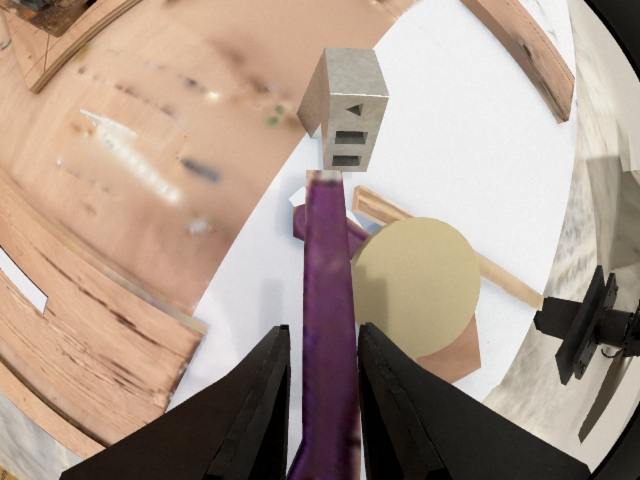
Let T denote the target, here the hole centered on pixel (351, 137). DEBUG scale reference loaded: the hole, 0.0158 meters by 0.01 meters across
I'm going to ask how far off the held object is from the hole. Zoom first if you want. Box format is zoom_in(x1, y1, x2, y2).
zoom_in(180, 30, 470, 320)
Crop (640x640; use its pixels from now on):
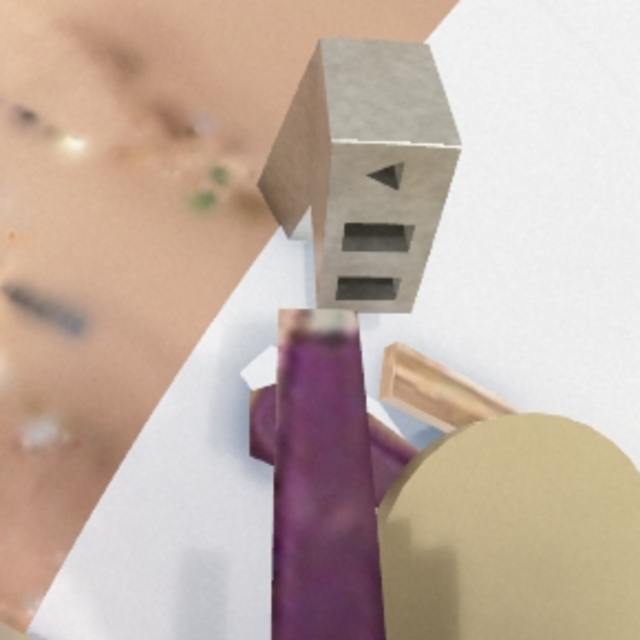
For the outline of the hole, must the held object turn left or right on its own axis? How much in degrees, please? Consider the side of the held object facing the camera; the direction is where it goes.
3° right
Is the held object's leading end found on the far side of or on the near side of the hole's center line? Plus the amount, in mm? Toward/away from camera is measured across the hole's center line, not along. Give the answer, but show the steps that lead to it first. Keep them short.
Leading end at (317, 319), hole at (377, 238)
Gap along the axis ≈ 30.9 mm
Pushed straight in, it lands at (310, 198)
Its miss has a component of 45.0 px to the near side
Scale that way ≈ 3.06 px/mm
Offset = 45.0 / 3.06 = 14.7 mm
Answer: 14.7 mm to the near side
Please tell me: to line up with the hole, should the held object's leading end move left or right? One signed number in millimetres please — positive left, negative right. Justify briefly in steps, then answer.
Leading end at (317, 319), hole at (377, 238)
Gap along the axis ≈ 30.9 mm
Pushed straight in, it lands at (310, 198)
Its miss has a component of 62.4 px left
Scale that way ≈ 4.61 px/mm
Offset = 62.4 / 4.61 = 13.5 mm
Answer: -13.5
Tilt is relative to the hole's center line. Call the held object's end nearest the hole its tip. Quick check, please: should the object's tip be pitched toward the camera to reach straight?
No
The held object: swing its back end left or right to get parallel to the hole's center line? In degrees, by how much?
2° right
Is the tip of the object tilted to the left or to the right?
The tip is tilted to the right.
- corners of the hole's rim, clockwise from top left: (344, 222), (415, 224), (408, 252), (341, 251)
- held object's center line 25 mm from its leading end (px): (322, 451)
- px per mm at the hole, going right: 4.4
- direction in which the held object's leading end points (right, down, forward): [-0.02, -0.96, 0.26]
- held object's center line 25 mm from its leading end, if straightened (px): (324, 447)
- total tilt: 5°
